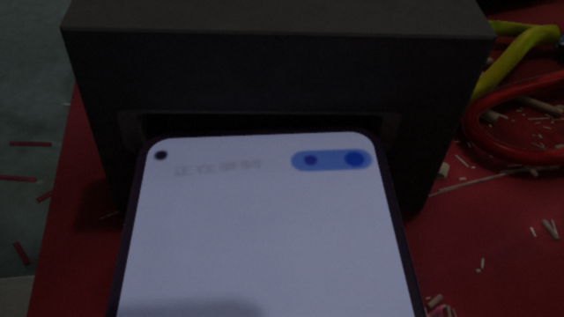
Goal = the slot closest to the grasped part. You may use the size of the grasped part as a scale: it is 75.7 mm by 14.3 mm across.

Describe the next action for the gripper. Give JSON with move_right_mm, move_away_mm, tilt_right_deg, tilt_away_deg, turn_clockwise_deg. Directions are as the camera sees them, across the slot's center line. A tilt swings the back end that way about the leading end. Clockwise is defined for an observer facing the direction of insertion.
{"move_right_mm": 0.1, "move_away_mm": -2.2, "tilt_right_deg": 0, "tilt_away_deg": -1, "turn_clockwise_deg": 4}
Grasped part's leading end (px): (261, 141)
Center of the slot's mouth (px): (261, 133)
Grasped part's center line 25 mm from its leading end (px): (263, 202)
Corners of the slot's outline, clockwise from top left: (135, 113), (384, 115), (374, 152), (143, 151)
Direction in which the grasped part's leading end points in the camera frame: [-0.05, -0.74, 0.68]
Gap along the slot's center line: 1.4 mm
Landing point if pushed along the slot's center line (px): (261, 138)
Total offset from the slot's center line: 2.2 mm
